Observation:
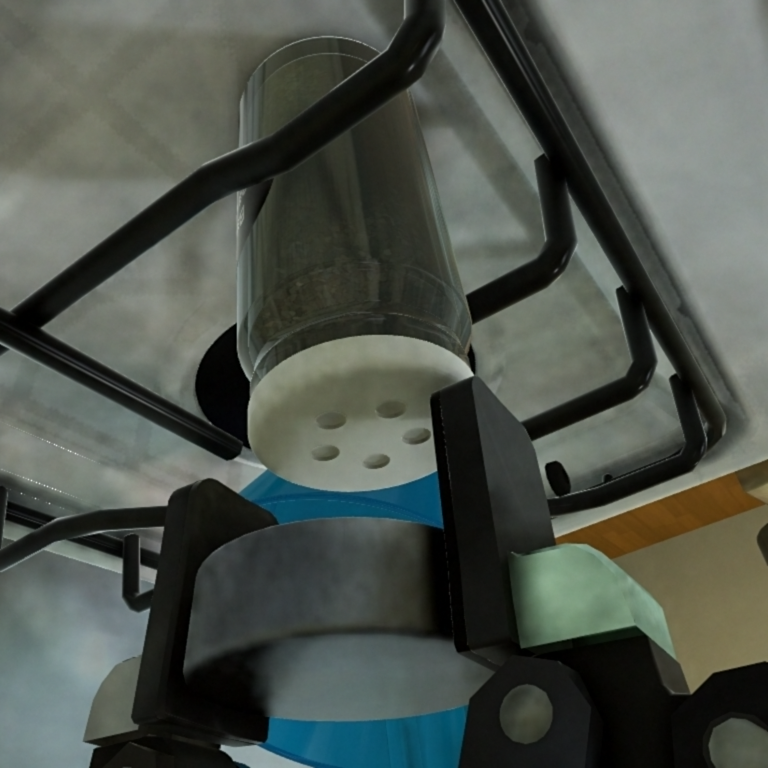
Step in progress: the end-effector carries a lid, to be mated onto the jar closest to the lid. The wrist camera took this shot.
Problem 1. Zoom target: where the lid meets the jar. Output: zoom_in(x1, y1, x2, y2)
zoom_in(100, 270, 570, 740)
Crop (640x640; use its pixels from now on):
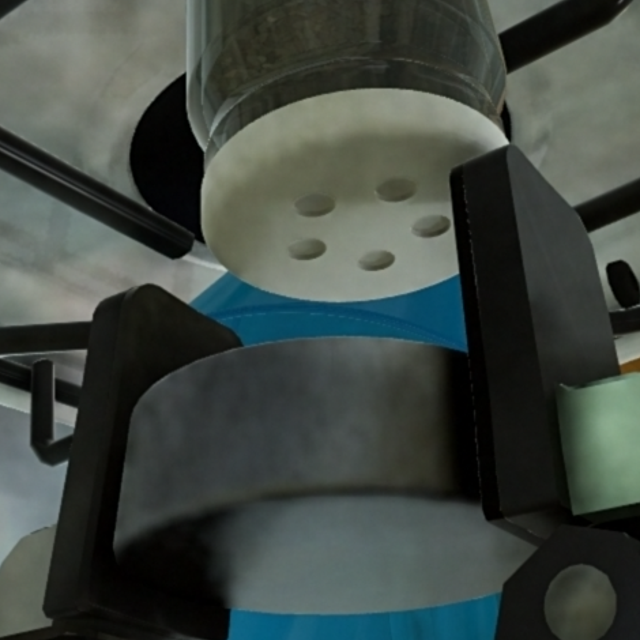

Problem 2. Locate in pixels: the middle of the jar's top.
[365, 227]

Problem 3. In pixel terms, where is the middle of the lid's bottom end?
[341, 427]

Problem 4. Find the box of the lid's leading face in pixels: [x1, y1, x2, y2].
[132, 332, 547, 494]

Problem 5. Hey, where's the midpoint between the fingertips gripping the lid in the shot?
[336, 248]

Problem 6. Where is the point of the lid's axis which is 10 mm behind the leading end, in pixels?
[341, 523]

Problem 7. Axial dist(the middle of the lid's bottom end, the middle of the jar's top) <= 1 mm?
No

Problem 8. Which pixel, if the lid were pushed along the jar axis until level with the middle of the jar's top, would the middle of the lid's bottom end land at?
[322, 232]

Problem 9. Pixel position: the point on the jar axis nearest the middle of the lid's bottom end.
[390, 420]

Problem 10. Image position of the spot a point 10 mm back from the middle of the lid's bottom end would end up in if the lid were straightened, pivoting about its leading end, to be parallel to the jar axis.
[351, 523]

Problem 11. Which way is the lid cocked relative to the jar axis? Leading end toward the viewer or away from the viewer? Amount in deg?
0°

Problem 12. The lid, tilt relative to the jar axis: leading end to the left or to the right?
Right

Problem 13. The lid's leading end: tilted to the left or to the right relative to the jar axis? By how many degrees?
5° right
